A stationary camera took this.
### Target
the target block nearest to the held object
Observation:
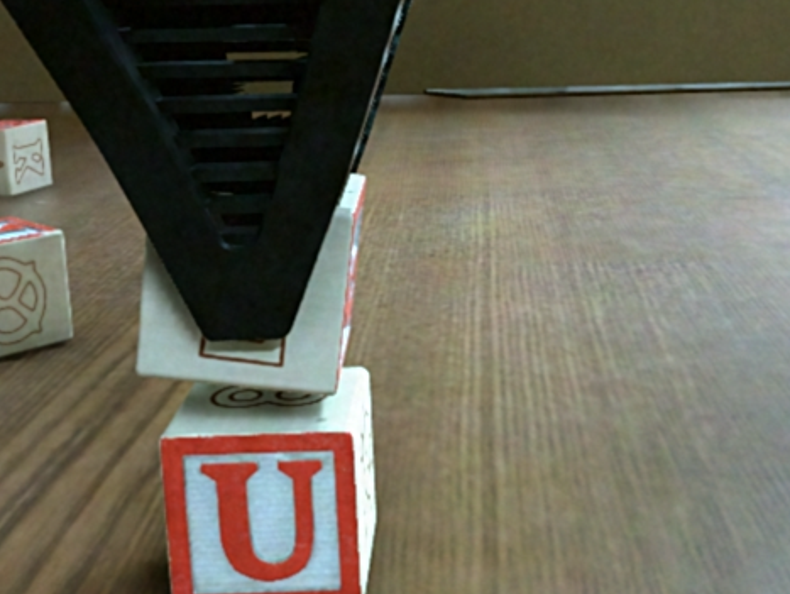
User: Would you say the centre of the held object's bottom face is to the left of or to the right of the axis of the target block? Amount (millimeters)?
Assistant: left, 2.9 mm
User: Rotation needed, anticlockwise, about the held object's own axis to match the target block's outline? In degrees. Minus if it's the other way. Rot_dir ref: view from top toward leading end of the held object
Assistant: -1
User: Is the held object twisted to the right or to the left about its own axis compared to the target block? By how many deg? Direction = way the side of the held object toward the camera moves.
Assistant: right, 1°
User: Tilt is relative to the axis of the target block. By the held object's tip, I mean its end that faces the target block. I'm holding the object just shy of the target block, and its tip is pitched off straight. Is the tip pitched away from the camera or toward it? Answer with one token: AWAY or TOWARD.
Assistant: AWAY
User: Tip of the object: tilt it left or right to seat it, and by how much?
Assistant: Right by 8°
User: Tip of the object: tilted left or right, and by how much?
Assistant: Left by 8°
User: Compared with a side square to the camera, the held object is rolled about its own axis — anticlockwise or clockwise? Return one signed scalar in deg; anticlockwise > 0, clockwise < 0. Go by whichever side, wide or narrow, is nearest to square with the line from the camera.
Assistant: -6
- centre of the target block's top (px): (270, 398)
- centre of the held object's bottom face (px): (249, 357)
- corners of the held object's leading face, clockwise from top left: (174, 320), (348, 339), (335, 399), (134, 378)
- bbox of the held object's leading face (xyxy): [134, 320, 348, 399]
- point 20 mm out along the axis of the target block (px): (262, 280)
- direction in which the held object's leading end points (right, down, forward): [-0.13, 0.97, 0.21]
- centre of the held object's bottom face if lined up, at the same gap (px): (267, 356)
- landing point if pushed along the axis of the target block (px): (252, 399)
